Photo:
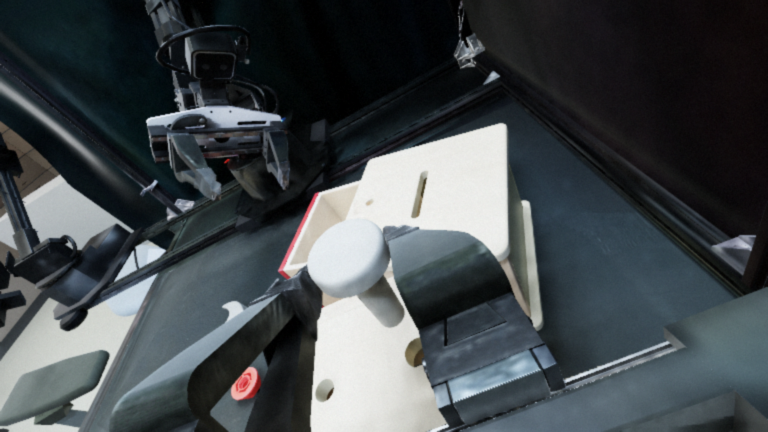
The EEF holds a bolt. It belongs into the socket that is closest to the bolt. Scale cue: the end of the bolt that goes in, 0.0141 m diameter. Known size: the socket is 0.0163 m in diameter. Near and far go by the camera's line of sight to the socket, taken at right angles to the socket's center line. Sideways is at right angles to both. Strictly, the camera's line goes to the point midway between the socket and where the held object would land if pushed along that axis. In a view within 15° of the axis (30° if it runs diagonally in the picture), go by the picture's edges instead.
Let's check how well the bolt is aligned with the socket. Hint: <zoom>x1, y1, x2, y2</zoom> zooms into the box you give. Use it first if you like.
<zoom>330, 270, 470, 410</zoom>
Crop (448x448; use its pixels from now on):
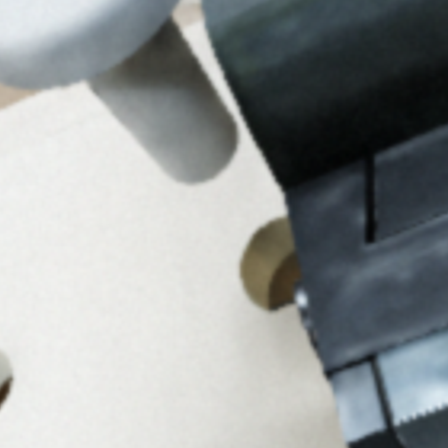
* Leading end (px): [198, 144]
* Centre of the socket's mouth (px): [285, 262]
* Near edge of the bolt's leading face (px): [224, 172]
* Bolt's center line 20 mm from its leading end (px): [150, 78]
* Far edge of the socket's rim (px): [256, 230]
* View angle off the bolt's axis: 35 degrees
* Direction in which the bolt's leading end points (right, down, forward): [0.37, 0.67, 0.65]
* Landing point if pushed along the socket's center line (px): [267, 220]
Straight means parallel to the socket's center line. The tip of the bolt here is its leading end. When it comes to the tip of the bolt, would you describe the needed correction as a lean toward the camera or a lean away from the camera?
Toward
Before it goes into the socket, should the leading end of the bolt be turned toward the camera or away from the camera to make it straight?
toward
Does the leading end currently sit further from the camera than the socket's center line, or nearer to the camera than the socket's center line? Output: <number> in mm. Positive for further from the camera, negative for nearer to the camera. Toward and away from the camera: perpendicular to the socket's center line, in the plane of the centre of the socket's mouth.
8.2
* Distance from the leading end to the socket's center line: 8.6 mm
